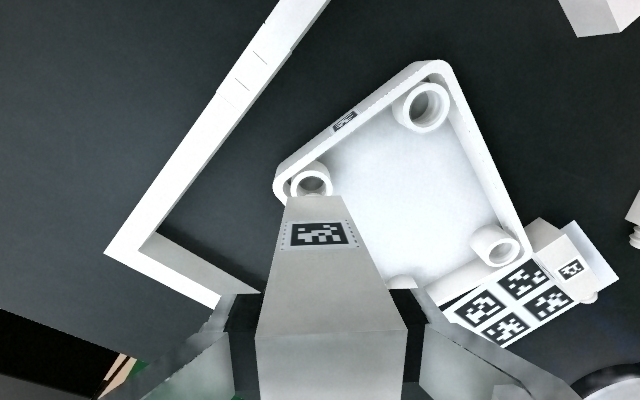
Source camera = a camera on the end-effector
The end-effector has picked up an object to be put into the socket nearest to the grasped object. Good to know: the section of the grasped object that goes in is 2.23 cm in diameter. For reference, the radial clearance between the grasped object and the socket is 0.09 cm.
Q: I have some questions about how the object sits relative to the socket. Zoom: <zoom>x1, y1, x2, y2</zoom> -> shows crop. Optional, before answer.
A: <zoom>220, 130, 420, 330</zoom>
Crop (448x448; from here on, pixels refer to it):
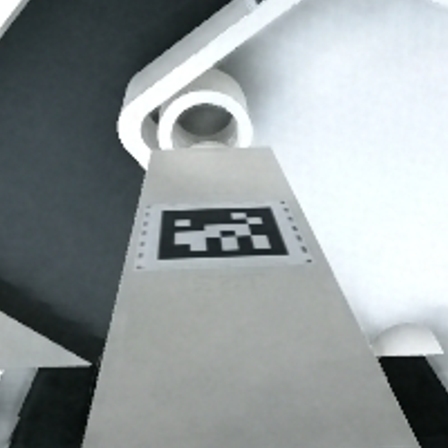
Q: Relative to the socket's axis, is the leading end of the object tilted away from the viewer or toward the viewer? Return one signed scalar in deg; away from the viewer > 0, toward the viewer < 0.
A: +10
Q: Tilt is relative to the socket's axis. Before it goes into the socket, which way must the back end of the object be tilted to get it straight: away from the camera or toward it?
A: The back end must be tilted 10° away from the camera.
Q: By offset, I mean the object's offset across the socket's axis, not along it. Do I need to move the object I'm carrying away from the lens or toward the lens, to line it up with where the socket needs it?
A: I need to move it away from the lens.
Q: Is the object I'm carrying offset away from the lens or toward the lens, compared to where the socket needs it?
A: It's offset toward the lens.
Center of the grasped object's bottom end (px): (209,172)
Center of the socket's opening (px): (206,136)
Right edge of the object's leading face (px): (242,170)
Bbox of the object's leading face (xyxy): [175, 140, 242, 204]
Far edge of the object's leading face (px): (211,204)
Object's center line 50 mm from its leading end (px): (216,244)
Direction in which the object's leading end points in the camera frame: [-0.06, -0.28, 0.96]
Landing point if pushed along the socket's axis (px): (206,131)
